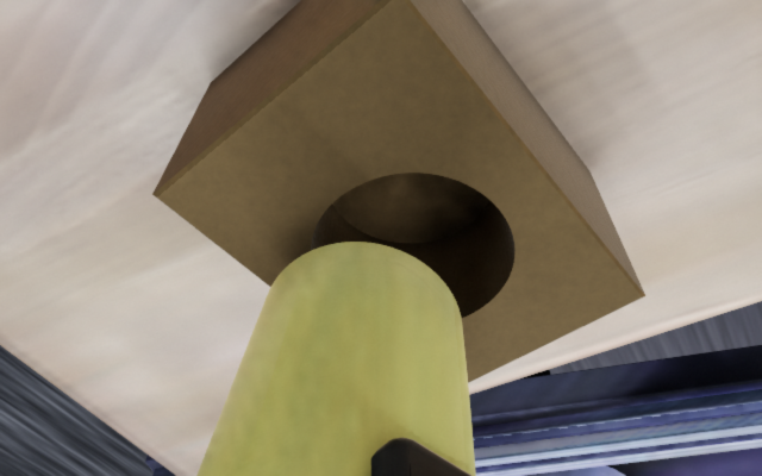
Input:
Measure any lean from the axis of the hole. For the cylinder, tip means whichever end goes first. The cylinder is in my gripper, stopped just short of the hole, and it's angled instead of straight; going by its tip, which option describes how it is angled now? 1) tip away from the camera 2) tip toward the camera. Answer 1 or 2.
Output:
1
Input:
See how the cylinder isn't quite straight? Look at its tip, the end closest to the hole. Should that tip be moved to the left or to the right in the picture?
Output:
Left
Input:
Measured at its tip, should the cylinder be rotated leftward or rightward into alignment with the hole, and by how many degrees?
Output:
Leftward, 2°
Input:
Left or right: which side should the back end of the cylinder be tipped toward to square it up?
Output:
Right
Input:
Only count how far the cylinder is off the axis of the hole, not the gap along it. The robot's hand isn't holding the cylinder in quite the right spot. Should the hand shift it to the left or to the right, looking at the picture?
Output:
It should shift it to the right.
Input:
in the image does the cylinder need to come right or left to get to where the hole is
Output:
right
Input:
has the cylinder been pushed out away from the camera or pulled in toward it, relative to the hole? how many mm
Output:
pushed out away from the camera, 5 mm
